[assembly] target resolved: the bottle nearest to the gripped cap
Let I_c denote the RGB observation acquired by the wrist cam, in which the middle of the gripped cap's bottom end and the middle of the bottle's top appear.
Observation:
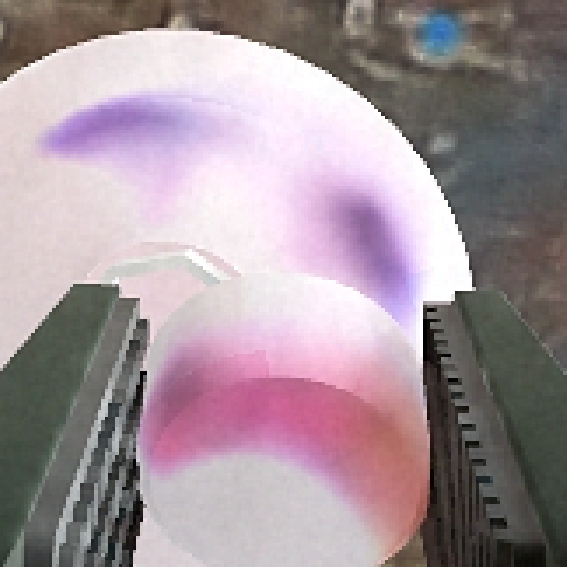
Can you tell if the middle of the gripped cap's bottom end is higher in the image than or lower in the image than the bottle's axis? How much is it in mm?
lower, 1 mm

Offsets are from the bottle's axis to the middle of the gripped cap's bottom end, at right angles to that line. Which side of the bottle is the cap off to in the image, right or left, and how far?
Right, 14 mm

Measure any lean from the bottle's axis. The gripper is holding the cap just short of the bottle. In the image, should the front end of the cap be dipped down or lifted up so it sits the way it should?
down

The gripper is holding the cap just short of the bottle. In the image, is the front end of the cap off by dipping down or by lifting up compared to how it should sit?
up

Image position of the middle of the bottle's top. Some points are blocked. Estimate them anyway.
(162, 352)

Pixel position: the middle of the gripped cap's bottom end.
(284, 388)

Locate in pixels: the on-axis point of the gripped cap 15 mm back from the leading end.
(283, 481)

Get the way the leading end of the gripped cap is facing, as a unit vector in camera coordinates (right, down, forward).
[0.03, -0.44, 0.90]

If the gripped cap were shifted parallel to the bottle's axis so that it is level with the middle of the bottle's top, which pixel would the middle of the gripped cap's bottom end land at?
(283, 357)

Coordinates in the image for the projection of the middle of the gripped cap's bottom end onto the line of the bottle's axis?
(145, 382)

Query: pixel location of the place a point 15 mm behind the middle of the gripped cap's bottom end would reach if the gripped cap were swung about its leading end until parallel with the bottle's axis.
(285, 409)
